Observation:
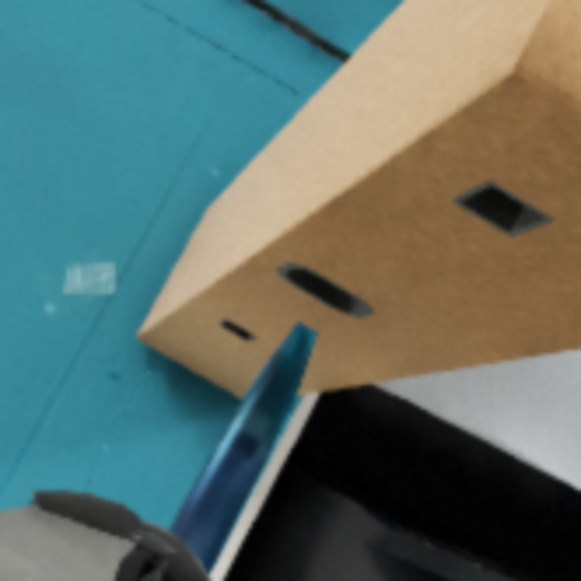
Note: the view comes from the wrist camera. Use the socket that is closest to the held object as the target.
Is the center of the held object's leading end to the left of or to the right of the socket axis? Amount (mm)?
Right, 0.3 mm
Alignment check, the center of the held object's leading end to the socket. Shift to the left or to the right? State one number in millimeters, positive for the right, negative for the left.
-0.3
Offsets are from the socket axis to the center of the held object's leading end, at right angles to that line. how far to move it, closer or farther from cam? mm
farther, 2.8 mm
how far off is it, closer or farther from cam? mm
closer, 2.8 mm
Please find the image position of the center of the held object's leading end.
[307, 327]
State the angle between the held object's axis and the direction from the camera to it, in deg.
76 degrees
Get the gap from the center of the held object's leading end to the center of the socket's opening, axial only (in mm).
7.3 mm
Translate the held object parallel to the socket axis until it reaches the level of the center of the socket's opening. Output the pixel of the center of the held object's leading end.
[329, 286]
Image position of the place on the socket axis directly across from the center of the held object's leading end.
[303, 331]
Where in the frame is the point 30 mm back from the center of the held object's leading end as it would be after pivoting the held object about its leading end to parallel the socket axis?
[215, 501]
